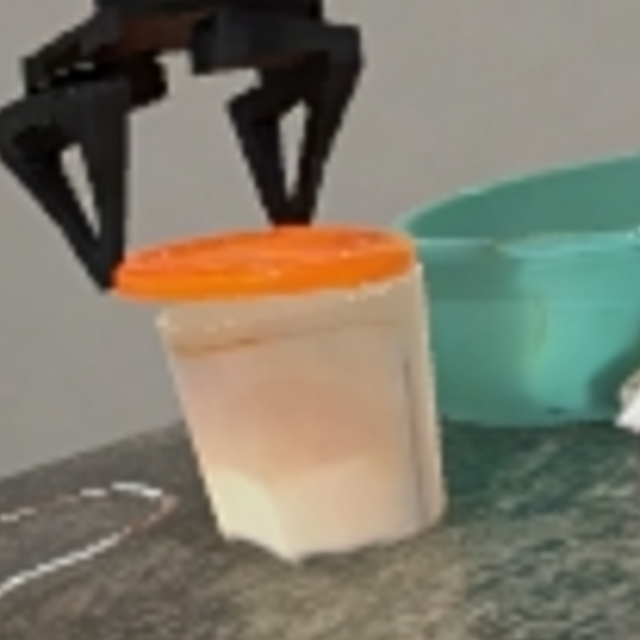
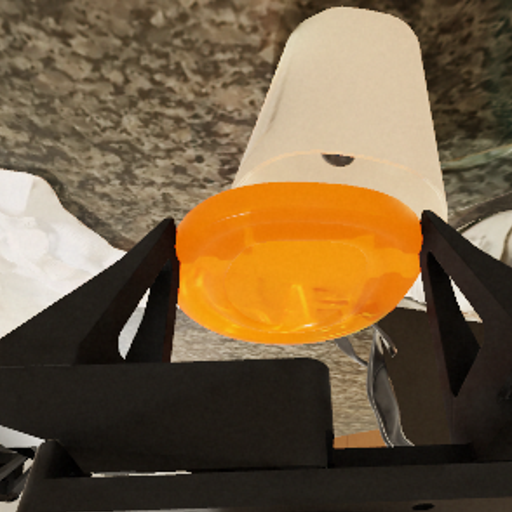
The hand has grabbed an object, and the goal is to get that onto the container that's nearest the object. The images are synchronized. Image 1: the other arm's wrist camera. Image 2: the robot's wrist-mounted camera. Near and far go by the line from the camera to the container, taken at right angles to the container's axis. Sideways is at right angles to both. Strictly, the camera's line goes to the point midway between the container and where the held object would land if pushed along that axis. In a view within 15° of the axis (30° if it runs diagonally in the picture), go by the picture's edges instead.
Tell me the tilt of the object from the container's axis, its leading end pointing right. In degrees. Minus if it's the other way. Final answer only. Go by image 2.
-7
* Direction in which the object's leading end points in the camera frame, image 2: [-0.03, -0.90, 0.44]
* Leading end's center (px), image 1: (262, 274)

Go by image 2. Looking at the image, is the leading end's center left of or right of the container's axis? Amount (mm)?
Left, 12.8 mm
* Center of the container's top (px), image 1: (287, 291)

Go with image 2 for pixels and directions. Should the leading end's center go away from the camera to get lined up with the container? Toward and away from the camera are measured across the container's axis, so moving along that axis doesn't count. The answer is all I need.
No

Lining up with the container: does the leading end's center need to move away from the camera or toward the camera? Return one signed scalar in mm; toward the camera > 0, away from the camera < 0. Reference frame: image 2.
4.3
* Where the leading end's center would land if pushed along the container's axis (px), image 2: (293, 254)
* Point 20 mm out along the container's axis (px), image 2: (319, 292)
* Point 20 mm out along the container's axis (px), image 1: (280, 241)
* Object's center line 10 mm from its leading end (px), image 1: (262, 248)
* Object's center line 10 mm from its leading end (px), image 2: (291, 296)
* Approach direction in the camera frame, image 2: [0.09, -0.86, 0.51]

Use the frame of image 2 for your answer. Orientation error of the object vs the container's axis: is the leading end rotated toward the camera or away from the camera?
Toward
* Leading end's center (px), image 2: (290, 275)
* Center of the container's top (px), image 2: (322, 252)
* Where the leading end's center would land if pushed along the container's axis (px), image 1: (266, 301)

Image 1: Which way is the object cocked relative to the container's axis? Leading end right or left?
Left

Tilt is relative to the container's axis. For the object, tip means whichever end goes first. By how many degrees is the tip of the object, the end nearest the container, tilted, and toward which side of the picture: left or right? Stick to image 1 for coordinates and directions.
8° to the left
